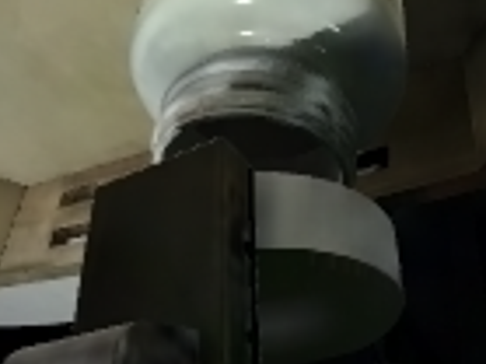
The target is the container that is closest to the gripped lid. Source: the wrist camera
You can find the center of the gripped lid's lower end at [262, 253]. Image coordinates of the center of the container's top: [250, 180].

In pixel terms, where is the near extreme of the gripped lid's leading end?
[274, 171]
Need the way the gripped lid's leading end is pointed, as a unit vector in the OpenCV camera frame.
[-0.11, -0.68, 0.72]
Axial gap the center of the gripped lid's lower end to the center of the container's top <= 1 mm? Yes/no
no
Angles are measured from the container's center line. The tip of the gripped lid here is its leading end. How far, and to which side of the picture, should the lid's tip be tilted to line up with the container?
7° to the right
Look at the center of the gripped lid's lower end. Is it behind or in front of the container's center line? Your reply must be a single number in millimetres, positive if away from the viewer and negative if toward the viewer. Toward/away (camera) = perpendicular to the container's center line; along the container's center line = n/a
-5.5
